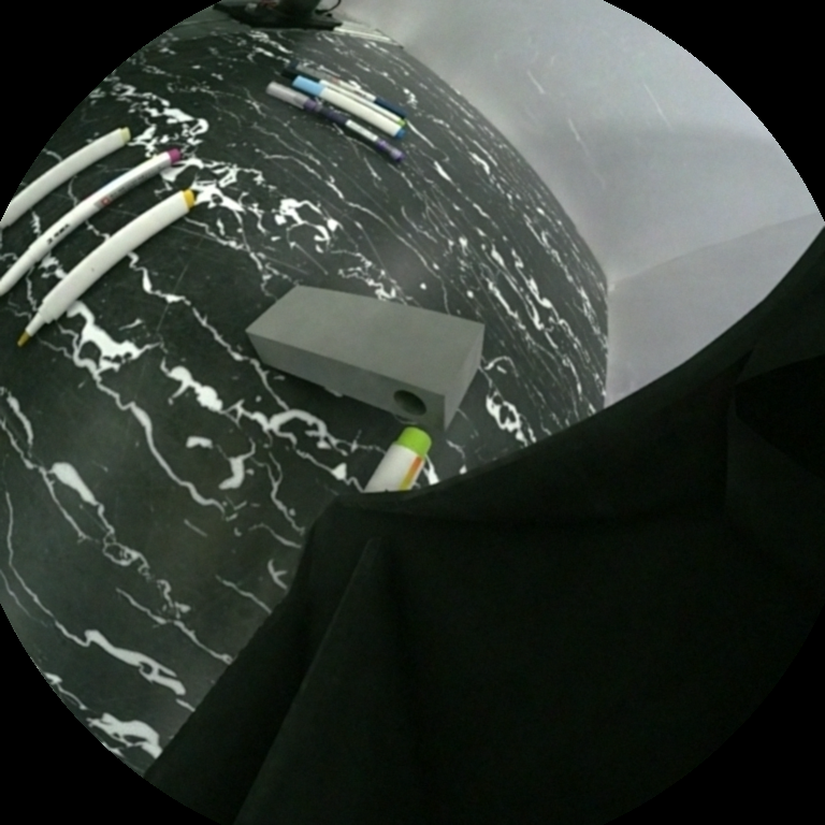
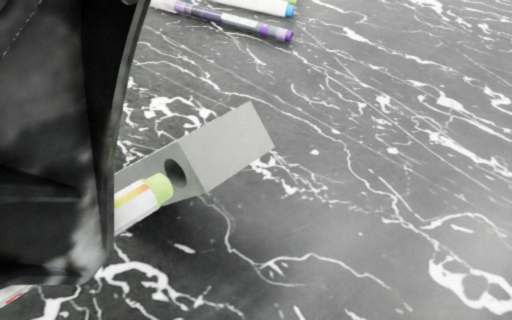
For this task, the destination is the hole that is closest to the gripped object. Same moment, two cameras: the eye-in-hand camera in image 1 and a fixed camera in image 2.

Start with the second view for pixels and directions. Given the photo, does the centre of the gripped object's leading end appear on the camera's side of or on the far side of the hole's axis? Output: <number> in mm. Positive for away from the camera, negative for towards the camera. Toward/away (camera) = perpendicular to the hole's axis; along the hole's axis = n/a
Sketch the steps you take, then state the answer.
The second view: leading end at [164, 184], hole at [175, 173]
The first view: leading end at [418, 436], hole at [409, 403]
Let g be the gap along the axis, d the offset away from the second view's camera, and s the offset downward in the second view
s ≈ 1.3 mm
In the second view it looks 4.7 mm out along the axis: 0.88 g + 0.48 d = 4.7
In the first view it looks 7.4 mm across the axis (right is positive): -0.89 d + 0.46 s = 7.4
Solving: g = 9.5 mm, d = -7.6 mm
So: -7.6
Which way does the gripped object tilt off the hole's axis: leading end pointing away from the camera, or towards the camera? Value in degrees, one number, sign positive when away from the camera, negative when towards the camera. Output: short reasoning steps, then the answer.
Leading end at [164, 184]
10 mm back along its center line: [139, 199]
If it were straight, that would be at [139, 200]
The difference has a component of 0.1 px towards the camera
At about 1.34 px/mm, that's 0.1 / 1.34 = 0.1 mm
Its rear end leans asin(0.1 / 10) = 1° that way, so its leading end points away from the camera
So: 1
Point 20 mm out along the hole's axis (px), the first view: [377, 453]
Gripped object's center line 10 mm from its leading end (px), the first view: [402, 463]
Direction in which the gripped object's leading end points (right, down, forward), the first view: [0.45, -0.74, 0.50]
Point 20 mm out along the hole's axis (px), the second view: [127, 202]
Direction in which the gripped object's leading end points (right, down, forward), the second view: [0.66, -0.43, 0.62]
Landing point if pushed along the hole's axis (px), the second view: [186, 171]
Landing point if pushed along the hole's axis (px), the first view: [431, 412]
